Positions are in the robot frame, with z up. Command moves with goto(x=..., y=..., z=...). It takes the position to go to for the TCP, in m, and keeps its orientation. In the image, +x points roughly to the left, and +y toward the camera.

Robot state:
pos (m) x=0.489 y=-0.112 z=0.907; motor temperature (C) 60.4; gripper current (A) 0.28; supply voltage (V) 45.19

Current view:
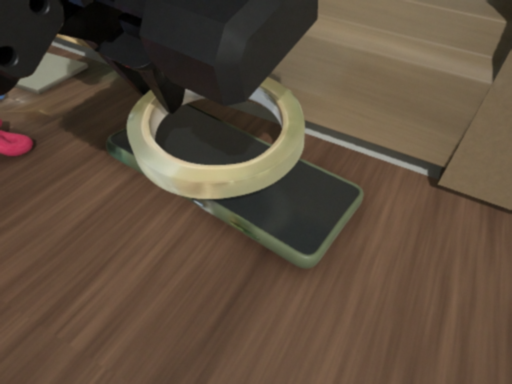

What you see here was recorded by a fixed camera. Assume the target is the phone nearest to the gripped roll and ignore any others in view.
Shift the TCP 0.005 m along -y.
goto(x=0.489, y=-0.117, z=0.907)
